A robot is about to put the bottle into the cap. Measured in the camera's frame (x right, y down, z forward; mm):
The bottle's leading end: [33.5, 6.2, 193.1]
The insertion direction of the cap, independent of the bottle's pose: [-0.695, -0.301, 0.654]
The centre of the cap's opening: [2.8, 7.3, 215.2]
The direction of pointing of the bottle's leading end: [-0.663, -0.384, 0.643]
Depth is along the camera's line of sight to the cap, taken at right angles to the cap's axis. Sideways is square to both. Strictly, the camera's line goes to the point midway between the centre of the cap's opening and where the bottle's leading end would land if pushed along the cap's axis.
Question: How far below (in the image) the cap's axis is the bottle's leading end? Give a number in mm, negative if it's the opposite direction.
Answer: -13.2
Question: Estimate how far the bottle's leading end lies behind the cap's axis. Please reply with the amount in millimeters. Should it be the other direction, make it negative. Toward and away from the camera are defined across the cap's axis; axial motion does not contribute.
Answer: +1.4
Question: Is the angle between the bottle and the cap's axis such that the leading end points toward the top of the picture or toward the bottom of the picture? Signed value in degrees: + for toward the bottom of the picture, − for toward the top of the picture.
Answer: -5.1
